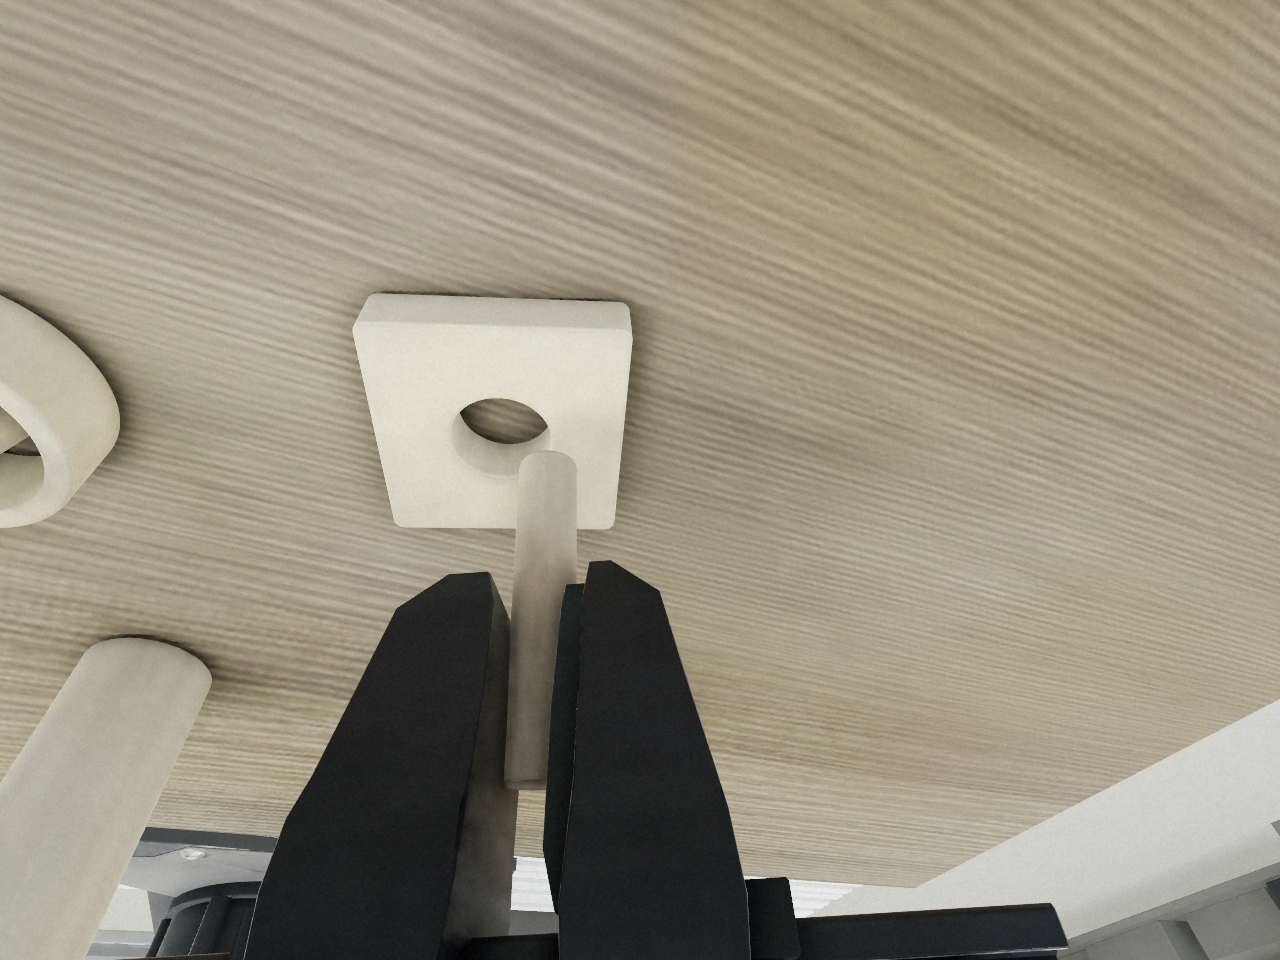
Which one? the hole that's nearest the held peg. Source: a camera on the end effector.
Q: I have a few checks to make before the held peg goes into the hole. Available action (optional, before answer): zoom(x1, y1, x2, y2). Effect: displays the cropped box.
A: zoom(400, 300, 770, 670)
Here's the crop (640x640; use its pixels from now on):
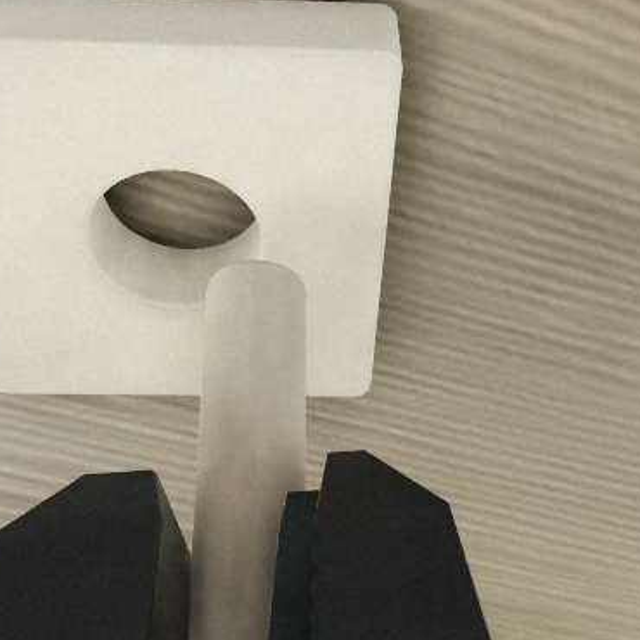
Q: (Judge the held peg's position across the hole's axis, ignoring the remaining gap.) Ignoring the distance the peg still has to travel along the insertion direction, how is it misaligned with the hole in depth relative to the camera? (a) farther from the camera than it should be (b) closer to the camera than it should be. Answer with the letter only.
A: b
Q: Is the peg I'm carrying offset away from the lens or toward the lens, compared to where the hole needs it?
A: It's offset toward the lens.
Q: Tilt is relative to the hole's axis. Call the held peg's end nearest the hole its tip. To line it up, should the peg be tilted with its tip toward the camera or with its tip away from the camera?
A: Tilt it 15° with its tip away from the camera.
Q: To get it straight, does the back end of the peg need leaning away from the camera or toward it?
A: Toward the camera
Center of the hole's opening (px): [175, 244]
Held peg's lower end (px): [256, 284]
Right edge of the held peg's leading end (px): [305, 288]
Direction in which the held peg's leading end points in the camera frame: [-0.05, -0.84, 0.54]
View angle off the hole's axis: 39°
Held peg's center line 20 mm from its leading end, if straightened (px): [246, 450]
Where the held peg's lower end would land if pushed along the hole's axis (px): [261, 200]
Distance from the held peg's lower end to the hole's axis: 11 mm
